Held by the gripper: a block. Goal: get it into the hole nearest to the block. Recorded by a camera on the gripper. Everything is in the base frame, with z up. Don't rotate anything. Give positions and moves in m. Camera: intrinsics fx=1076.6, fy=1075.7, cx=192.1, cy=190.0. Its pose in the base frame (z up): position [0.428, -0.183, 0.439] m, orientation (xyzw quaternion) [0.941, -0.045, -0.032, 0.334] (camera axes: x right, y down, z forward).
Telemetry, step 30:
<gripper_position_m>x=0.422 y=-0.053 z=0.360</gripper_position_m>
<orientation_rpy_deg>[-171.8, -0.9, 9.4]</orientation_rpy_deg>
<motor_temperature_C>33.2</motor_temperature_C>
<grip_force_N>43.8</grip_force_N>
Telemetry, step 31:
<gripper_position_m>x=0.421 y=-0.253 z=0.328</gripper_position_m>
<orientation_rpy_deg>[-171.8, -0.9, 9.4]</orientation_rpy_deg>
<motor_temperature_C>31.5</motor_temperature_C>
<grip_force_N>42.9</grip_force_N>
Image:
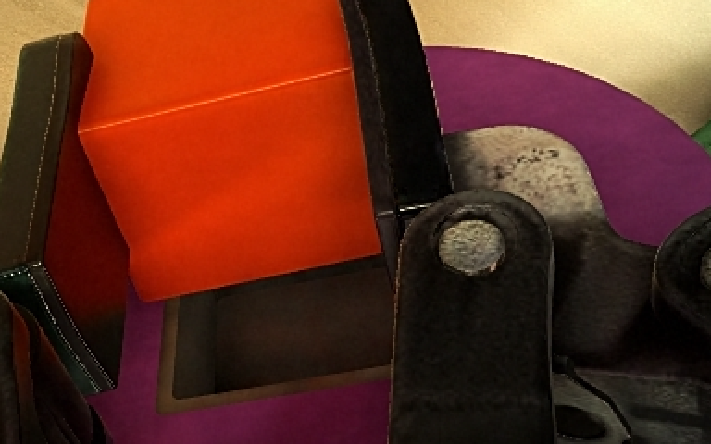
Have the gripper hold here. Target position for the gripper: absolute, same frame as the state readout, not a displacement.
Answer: x=0.421 y=-0.253 z=0.328
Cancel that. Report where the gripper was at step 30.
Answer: x=0.422 y=-0.053 z=0.360
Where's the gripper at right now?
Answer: x=0.421 y=-0.253 z=0.328
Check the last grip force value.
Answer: 42.9 N
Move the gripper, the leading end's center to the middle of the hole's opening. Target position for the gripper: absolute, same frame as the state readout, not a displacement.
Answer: x=0.426 y=-0.259 z=0.337
